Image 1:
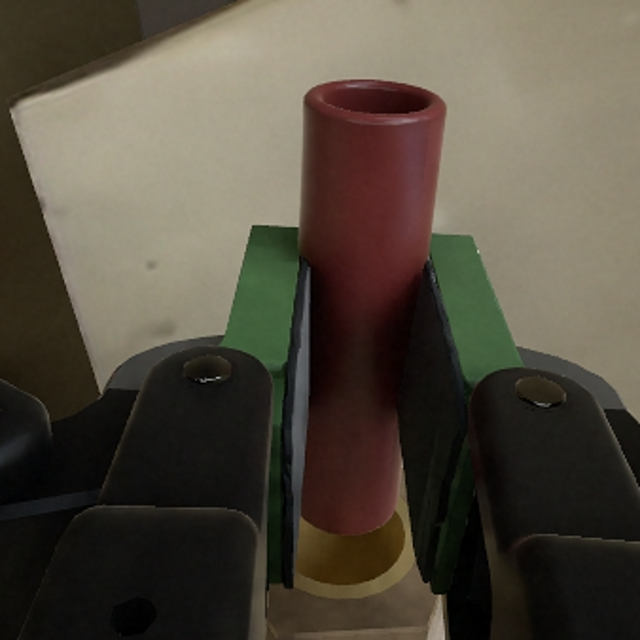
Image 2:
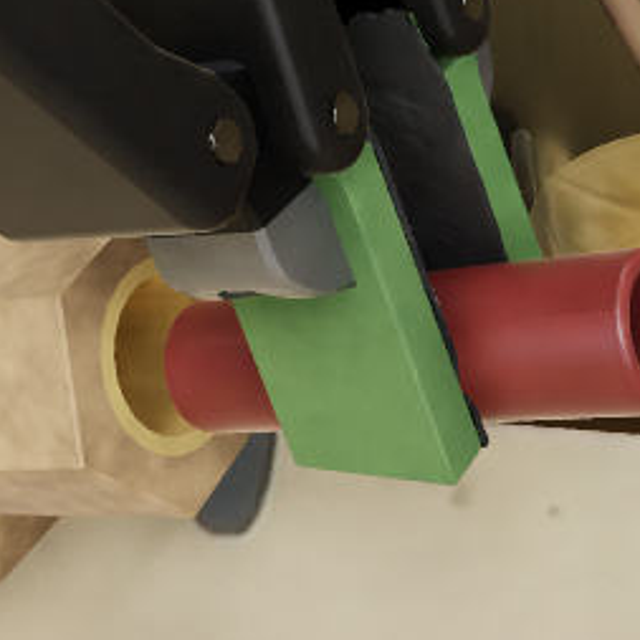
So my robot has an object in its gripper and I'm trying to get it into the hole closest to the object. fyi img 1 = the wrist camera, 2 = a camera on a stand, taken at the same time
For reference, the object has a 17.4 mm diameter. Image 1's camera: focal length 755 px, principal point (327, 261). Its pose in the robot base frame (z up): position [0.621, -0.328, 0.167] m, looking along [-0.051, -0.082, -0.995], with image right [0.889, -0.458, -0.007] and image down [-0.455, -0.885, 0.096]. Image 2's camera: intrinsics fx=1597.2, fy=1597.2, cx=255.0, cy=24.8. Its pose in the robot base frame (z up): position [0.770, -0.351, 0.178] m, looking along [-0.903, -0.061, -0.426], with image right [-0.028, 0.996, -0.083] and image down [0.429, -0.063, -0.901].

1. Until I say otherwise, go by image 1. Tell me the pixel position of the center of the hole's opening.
(339, 529)

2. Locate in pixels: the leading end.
(343, 495)

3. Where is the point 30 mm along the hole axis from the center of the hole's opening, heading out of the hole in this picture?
(350, 380)

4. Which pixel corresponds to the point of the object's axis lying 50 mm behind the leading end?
(366, 215)

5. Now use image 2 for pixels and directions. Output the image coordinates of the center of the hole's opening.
(172, 353)

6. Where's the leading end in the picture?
(207, 365)

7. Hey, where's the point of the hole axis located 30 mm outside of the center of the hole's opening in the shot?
(349, 341)

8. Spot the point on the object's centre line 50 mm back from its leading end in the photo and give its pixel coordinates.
(533, 339)

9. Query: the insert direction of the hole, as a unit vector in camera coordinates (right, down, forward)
[-0.75, 0.18, 0.63]

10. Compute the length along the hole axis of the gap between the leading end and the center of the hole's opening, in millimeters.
5.7 mm

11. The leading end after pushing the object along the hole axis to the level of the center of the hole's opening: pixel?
(175, 367)

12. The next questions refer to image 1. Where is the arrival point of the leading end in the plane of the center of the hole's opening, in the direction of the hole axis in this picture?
(341, 521)
